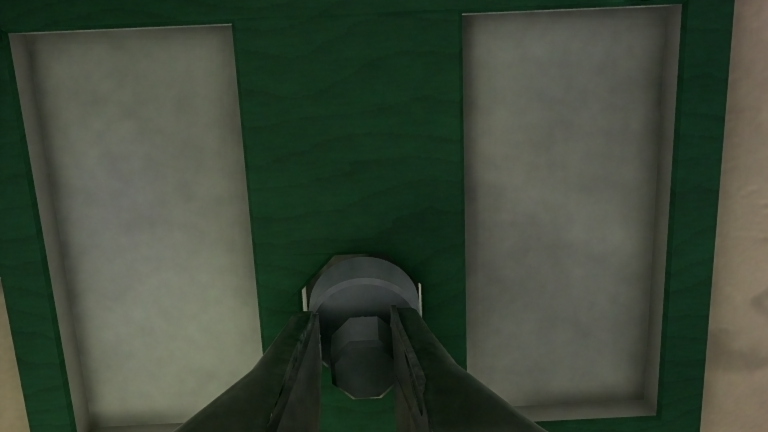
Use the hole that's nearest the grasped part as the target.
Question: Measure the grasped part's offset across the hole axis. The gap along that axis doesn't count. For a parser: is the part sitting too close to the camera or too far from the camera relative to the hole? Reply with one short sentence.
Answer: It is too close to the camera.

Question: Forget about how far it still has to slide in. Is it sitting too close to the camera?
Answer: Yes

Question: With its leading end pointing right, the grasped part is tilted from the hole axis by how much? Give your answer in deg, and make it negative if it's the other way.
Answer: -1

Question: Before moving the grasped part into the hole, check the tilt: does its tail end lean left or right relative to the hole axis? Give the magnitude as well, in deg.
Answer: 1 deg right

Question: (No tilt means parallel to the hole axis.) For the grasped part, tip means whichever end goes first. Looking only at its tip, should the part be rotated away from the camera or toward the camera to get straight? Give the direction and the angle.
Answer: Away from the camera, 8°

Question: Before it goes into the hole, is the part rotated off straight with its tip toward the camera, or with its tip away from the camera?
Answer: It's rotated with its tip toward the camera.
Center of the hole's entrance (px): [362, 311]
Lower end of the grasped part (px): [364, 304]
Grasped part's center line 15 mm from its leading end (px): [365, 338]
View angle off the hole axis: 22 deg
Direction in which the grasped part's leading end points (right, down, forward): [-0.04, -0.37, 0.93]
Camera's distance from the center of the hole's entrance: 16.7 cm
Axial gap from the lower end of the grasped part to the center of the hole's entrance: 2.9 mm
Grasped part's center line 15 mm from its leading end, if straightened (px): [363, 329]
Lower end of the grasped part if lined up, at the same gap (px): [362, 316]
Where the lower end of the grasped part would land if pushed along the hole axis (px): [364, 299]
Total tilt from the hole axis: 8 deg
